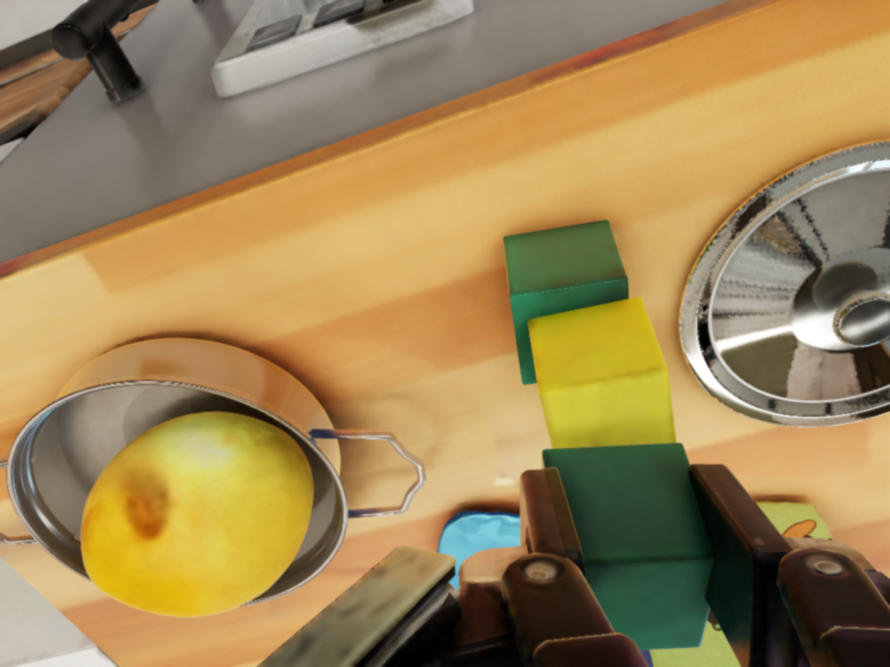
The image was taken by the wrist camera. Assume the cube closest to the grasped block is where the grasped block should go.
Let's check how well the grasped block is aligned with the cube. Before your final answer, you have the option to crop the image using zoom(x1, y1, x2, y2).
zoom(420, 247, 840, 667)
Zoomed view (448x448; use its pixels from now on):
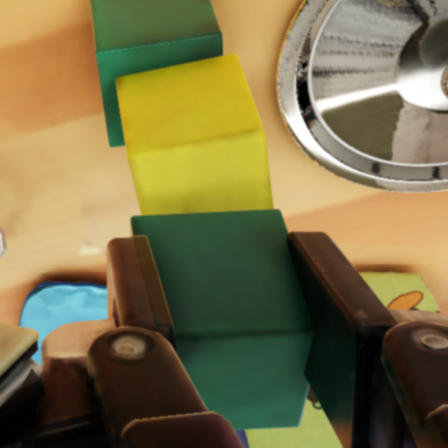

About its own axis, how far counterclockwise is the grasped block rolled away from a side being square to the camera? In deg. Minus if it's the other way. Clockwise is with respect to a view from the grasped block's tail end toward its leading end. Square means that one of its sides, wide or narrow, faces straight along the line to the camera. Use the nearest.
-13

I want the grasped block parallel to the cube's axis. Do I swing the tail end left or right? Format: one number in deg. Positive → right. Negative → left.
-1

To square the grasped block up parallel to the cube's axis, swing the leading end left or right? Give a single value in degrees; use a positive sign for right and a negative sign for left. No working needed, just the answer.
1

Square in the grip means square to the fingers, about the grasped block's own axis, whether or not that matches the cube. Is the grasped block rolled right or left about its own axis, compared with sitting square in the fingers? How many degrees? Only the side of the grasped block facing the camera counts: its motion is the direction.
left, 1 degree

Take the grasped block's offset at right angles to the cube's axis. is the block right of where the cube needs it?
no

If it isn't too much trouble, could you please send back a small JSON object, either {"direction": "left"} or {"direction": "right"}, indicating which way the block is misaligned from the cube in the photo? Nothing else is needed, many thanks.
{"direction": "left"}

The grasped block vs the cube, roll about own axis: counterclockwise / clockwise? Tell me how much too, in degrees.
clockwise, 10 degrees

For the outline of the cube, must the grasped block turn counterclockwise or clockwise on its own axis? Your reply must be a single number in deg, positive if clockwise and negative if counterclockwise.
-10

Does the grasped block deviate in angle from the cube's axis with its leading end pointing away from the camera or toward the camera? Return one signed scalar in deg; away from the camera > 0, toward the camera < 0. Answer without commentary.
0

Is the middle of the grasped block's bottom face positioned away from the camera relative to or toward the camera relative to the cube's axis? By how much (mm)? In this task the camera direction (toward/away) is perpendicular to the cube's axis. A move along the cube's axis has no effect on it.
away, 1.4 mm

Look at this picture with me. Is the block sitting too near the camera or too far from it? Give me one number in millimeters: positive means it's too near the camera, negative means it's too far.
-1.4 mm
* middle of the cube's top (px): (205, 197)
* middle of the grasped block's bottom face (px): (200, 261)
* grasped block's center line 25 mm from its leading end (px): (224, 366)
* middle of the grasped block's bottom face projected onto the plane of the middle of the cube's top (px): (187, 205)
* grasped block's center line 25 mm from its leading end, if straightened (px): (223, 365)
